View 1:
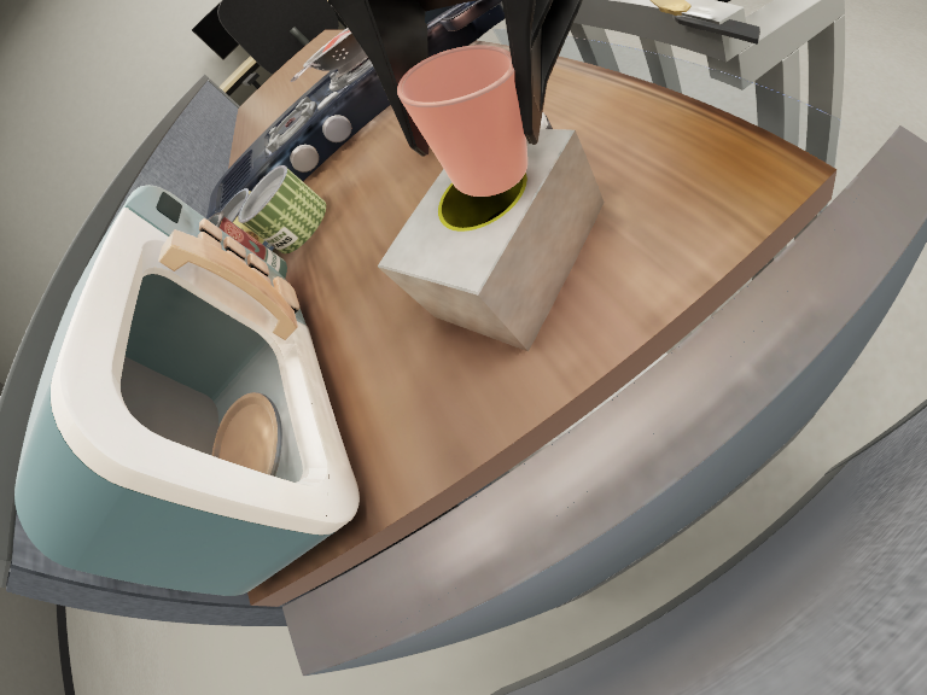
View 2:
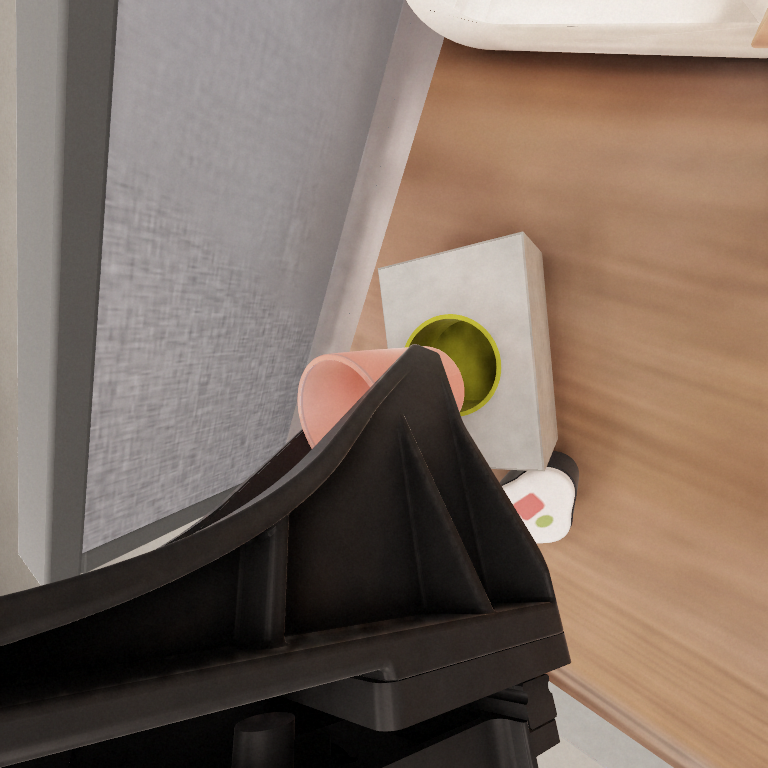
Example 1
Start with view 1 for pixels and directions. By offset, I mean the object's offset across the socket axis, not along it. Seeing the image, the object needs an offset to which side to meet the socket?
The left
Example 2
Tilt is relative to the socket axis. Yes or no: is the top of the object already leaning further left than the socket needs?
no
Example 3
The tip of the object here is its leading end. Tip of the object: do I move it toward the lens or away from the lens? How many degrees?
Toward the lens, 7.4°
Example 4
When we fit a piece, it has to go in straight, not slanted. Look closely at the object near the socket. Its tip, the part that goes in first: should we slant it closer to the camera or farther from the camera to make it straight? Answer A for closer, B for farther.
A
